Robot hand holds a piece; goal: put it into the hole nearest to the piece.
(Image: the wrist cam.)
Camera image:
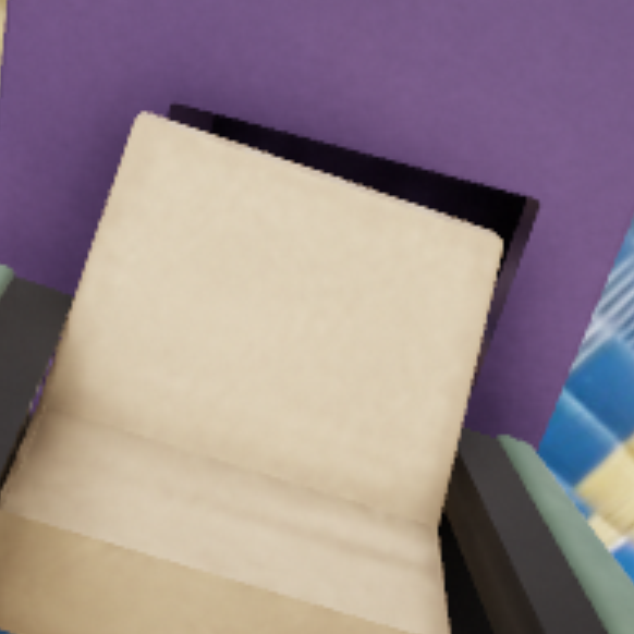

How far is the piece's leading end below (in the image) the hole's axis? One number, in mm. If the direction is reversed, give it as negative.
-1
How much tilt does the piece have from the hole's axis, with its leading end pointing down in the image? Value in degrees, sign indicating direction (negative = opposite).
-1
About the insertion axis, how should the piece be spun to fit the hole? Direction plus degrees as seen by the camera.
CCW 7°
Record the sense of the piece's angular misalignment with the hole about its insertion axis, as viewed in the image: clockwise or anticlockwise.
clockwise
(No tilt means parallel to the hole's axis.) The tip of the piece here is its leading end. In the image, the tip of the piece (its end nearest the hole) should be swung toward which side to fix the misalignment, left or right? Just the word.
right
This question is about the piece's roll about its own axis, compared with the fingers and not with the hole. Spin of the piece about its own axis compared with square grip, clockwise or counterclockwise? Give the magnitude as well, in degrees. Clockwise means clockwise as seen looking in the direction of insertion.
2° counterclockwise
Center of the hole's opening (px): (302, 321)
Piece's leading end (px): (258, 338)
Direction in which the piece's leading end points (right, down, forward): [0.03, -0.37, 0.93]
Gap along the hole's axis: 10 mm
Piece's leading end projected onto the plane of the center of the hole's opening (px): (275, 314)
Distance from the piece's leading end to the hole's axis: 4 mm
